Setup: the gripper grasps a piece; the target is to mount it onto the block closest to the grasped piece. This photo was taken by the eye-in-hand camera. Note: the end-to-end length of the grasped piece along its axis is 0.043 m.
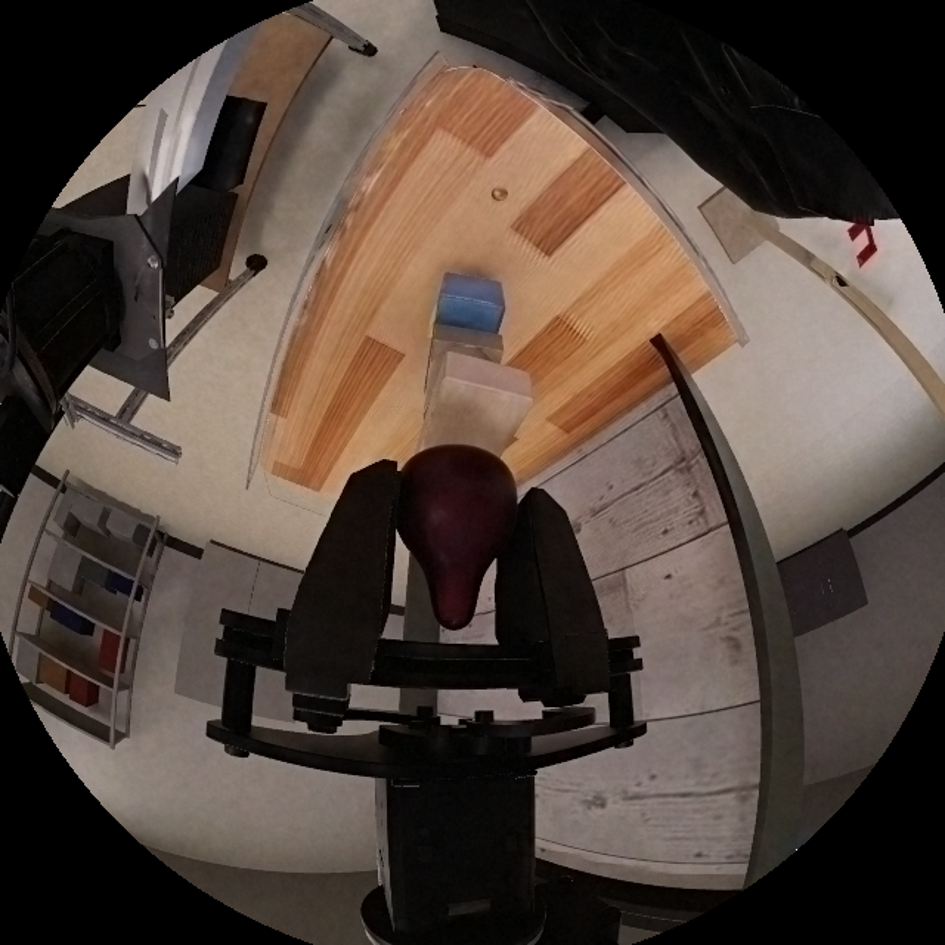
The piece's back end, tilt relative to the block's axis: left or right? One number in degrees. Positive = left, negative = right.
-1

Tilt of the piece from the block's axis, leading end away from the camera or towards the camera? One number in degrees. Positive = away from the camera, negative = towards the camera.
-1

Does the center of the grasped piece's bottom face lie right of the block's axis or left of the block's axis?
left

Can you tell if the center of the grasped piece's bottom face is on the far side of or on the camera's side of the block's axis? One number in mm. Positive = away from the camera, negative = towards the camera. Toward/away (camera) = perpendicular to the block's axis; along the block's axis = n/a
-18

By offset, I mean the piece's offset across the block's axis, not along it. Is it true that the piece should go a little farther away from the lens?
Yes
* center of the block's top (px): [461, 453]
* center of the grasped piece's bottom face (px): [456, 469]
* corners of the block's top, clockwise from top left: [443, 378], [536, 402], [474, 501], [408, 490]
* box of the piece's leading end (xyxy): [408, 438, 503, 493]
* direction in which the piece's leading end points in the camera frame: [-0.01, -0.83, 0.56]
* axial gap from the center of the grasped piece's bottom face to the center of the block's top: 20 mm
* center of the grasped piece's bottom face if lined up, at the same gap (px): [460, 501]
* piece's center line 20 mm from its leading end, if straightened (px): [453, 535]
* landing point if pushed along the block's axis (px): [458, 418]
